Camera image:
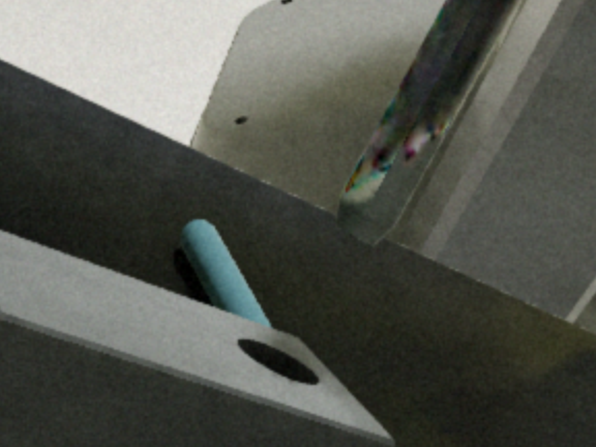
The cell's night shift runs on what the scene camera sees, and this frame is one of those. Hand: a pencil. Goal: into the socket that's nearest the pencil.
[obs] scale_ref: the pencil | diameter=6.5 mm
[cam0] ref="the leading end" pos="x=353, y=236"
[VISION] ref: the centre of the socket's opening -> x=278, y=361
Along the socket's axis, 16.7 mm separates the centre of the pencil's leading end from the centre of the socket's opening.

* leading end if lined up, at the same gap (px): x=346, y=226
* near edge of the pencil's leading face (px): x=353, y=236
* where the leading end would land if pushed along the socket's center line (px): x=282, y=375
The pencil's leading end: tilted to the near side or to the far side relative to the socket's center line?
near side
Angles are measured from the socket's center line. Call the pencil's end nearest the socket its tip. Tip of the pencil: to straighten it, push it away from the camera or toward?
Away
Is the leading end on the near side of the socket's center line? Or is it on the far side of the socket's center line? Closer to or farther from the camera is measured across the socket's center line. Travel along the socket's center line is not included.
near side
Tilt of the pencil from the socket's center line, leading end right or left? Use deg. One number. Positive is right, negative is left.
-2
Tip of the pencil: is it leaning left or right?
Left.
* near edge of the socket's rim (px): x=273, y=371
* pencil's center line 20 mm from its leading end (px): x=451, y=57
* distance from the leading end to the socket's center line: 5.2 mm
